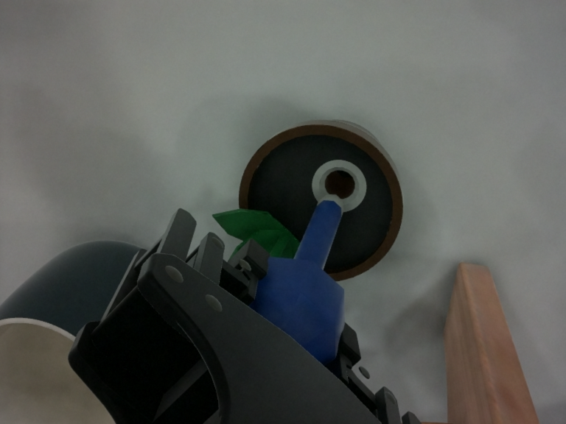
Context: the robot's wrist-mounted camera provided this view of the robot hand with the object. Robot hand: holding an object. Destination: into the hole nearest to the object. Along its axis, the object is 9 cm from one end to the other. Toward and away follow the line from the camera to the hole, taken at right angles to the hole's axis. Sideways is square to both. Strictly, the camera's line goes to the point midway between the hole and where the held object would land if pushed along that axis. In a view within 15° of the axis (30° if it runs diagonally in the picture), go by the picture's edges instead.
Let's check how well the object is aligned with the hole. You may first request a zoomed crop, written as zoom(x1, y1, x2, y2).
zoom(240, 120, 370, 250)
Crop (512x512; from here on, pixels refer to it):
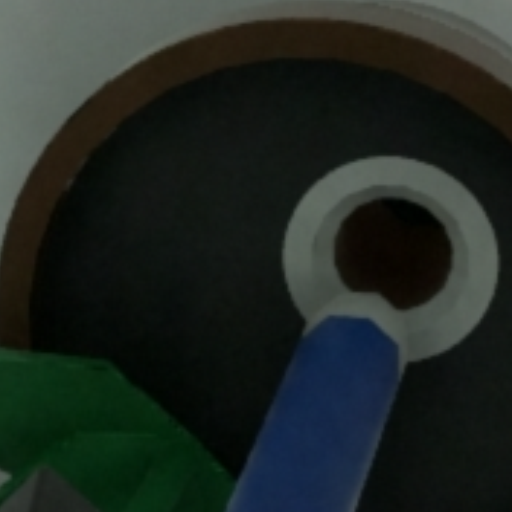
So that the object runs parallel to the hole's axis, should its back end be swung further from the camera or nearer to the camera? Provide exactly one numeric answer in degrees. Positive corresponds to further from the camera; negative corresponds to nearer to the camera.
-10.6
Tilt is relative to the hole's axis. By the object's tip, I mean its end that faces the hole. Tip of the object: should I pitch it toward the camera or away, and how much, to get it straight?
Away, 10.6°
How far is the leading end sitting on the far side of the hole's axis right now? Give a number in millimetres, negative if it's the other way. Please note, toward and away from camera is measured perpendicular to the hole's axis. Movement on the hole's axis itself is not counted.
7.3
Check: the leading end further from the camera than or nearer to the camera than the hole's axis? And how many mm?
Further, 7.3 mm
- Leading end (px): [362, 328]
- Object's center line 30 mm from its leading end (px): [303, 478]
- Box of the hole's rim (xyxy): [317, 190, 463, 330]
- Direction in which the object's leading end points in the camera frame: [0.25, -0.48, 0.84]
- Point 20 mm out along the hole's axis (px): [363, 319]
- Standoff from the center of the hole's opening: 1.3 mm
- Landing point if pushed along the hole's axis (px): [364, 324]
